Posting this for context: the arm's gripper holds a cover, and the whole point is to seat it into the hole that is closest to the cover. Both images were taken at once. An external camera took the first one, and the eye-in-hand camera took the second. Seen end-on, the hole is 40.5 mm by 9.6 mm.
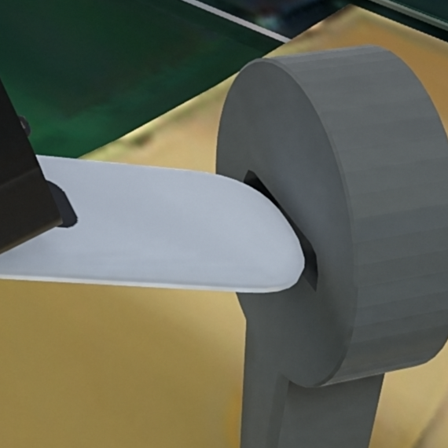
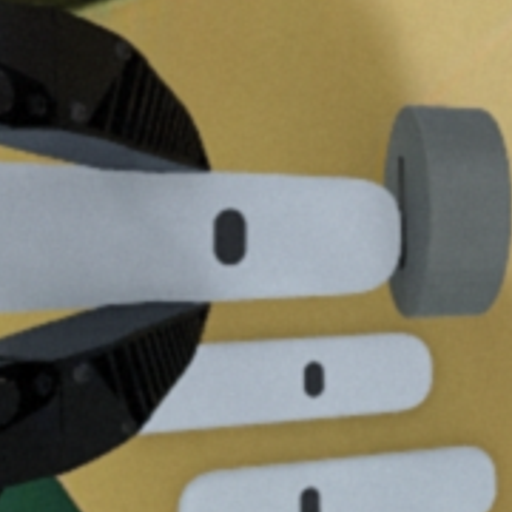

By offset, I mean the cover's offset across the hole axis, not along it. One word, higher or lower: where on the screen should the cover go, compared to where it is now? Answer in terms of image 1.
higher
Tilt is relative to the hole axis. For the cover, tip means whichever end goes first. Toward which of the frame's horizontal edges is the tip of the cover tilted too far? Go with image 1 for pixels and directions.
Toward the bottom edge
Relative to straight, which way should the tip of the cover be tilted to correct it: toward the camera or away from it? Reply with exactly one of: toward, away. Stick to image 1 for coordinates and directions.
toward
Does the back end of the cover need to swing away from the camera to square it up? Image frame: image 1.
Yes
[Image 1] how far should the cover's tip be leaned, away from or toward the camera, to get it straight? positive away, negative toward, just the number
-9.7°
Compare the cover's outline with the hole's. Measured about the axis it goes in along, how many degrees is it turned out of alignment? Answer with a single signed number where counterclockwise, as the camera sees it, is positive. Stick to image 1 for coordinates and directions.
-5.5 degrees
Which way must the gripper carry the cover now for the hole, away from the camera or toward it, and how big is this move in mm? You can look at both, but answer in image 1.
Away from the camera, 8.9 mm.
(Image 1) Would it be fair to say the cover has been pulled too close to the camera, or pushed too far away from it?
pulled
